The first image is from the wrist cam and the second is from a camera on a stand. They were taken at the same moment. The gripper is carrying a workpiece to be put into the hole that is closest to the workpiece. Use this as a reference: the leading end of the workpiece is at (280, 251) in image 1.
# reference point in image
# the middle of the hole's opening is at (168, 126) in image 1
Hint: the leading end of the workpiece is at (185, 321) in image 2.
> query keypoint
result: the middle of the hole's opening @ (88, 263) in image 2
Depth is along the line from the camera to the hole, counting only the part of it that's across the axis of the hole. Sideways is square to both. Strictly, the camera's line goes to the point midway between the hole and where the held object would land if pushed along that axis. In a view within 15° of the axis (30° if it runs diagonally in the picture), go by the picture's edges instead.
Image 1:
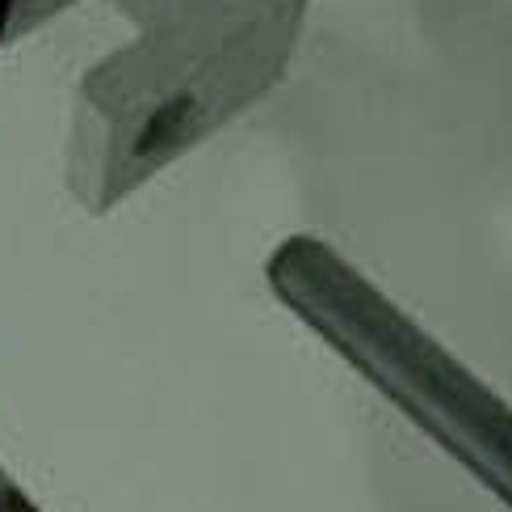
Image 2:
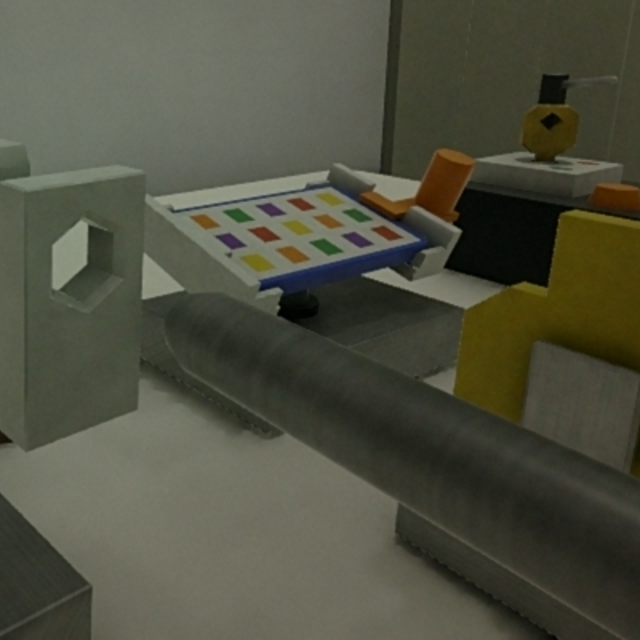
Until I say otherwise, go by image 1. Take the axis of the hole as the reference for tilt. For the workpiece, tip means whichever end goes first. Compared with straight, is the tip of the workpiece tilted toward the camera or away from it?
The tip is tilted 3° toward the camera.
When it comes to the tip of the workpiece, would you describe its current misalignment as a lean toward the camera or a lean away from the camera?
Toward
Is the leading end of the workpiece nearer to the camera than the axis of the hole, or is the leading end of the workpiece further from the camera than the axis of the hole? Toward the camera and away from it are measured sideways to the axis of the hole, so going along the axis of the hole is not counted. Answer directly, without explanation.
Further
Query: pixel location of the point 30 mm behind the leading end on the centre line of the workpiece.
(485, 435)
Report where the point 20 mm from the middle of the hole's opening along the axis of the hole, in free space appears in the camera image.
(297, 244)
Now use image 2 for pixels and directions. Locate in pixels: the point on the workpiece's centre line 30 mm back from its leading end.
(559, 518)
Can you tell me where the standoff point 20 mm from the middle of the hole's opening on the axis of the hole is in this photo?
(223, 319)
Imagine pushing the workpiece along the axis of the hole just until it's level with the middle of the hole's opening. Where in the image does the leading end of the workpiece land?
(66, 267)
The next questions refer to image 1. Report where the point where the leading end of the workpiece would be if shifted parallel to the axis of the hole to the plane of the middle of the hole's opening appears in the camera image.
(164, 144)
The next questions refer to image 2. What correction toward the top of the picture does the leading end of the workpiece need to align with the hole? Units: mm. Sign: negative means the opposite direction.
1.5
